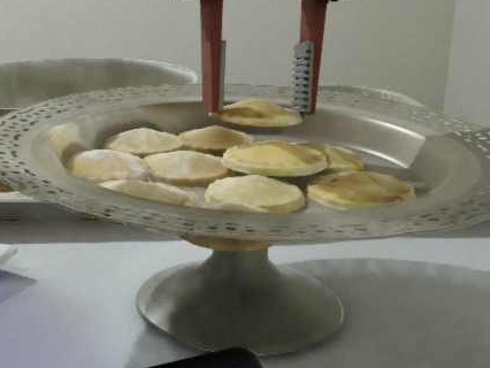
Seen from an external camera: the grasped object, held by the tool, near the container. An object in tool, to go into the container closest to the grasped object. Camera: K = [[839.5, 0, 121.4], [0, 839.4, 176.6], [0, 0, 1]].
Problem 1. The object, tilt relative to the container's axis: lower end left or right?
Left

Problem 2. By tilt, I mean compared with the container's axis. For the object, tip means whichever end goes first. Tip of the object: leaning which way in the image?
Left

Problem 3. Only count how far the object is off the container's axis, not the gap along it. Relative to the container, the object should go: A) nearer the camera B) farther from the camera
A

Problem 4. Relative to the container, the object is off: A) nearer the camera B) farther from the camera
B

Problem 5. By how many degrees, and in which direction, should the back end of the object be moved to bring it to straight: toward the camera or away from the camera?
4°, toward the camera

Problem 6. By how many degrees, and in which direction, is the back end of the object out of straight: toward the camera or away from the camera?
4°, away from the camera
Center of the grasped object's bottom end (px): (256, 118)
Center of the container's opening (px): (248, 145)
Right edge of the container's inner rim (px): (452, 153)
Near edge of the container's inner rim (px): (244, 211)
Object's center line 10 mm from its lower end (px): (258, 101)
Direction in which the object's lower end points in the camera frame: [-0.05, 0.97, 0.25]
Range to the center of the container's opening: 46.6 cm
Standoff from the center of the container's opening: 4.3 mm
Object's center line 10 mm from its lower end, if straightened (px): (257, 101)
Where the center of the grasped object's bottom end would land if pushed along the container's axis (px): (256, 125)
